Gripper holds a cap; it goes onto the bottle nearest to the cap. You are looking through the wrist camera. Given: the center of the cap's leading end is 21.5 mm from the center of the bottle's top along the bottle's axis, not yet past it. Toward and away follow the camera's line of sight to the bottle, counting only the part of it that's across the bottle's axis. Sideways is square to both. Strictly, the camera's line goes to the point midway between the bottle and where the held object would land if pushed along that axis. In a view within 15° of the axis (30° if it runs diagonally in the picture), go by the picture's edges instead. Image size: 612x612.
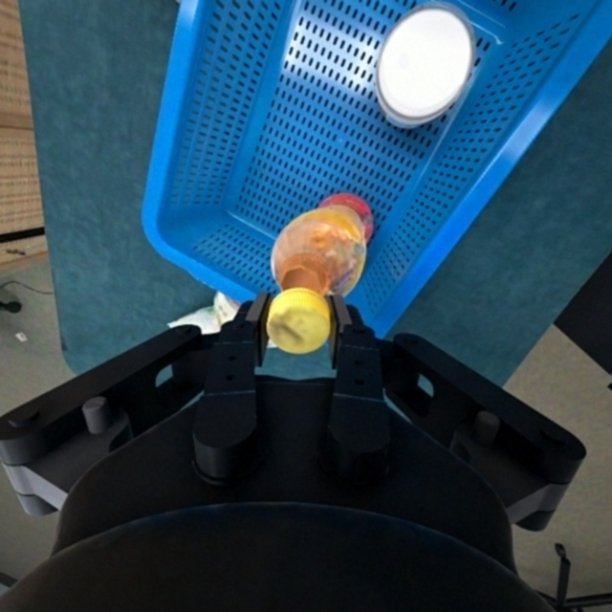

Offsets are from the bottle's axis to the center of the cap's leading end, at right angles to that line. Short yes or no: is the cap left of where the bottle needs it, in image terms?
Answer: No
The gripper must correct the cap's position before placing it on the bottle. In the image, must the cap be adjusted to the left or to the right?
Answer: To the left
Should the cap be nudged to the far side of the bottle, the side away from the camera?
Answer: No
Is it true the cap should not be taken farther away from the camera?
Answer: Yes
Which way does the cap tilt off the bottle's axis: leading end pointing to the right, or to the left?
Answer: left
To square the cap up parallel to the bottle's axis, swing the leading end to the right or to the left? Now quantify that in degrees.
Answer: right, 14°
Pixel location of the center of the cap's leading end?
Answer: [299, 314]
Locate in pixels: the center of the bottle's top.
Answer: [299, 286]
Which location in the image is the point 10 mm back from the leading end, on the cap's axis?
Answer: [299, 325]
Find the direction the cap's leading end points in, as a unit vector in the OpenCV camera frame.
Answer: [0.00, -0.52, 0.85]
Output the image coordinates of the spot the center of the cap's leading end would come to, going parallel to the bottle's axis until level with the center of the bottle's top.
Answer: [308, 297]
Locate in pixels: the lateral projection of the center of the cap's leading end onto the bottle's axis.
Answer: [289, 301]
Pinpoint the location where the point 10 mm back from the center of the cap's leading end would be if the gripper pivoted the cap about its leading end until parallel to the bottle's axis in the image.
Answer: [294, 323]
